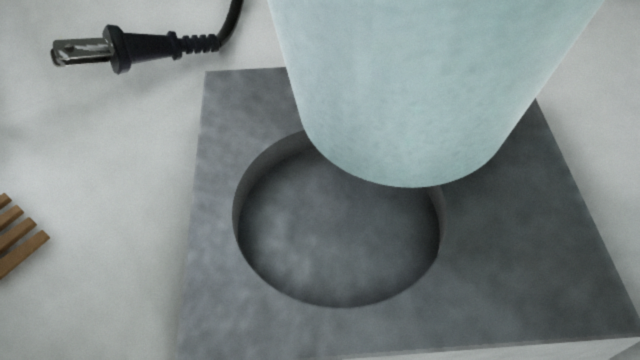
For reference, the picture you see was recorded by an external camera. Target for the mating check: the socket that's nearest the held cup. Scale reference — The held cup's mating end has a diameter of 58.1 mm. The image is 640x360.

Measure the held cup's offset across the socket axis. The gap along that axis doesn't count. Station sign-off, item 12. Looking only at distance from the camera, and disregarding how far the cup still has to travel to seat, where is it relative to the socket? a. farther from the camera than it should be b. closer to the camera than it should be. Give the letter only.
a
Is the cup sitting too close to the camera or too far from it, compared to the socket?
Too far
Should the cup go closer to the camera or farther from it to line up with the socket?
Closer
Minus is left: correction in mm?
-14 mm
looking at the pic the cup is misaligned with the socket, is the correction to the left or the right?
to the left
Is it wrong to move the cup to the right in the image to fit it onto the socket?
Yes
